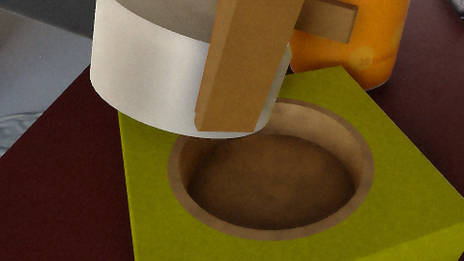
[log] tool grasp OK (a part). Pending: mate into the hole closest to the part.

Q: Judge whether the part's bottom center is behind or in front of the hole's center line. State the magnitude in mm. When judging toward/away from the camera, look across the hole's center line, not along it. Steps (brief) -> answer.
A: Bottom at (187, 89), hole at (272, 155)
Gap along the axis ≈ 11.0 mm
Pushed straight in, it lands at (192, 119)
Its miss has a component of 42.2 px away from the viewer
Scale that way ≈ 2.12 px/mm
Offset = 42.2 / 2.12 = 19.9 mm
Answer: behind, 19.9 mm

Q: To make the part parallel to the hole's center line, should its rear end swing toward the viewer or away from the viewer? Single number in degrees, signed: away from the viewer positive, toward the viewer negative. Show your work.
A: If it were straight, the part would be seen about 57° from end-on
It's seen about 65° from end-on
Its rear end leans 65 - 57 = 8° away from the viewer, so its bottom points toward the viewer
Answer: -8

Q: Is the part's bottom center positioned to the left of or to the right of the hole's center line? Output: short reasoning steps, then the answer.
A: Bottom at (187, 89), hole at (272, 155)
Gap along the axis ≈ 11.0 mm
Pushed straight in, it lands at (192, 119)
Its miss has a component of 76.3 px to the left
Scale that way ≈ 3.34 px/mm
Offset = 76.3 / 3.34 = 22.8 mm
Answer: left

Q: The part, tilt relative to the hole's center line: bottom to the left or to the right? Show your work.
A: Bottom at (187, 89)
20 mm back along its center line: (202, 24)
If it were straight, that would be at (176, 25)
The difference has a component of 25.4 px to the right
At about 3.85 px/mm, that's 25.4 / 3.85 = 6.6 mm
Its rear end leans asin(6.6 / 20) = 19° that way, so its bottom points to the left
Answer: left

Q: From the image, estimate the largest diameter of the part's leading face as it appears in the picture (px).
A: 185 px

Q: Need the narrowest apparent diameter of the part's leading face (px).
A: 77 px

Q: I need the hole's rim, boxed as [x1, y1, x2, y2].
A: [179, 102, 363, 230]

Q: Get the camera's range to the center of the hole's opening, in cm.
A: 11.1 cm
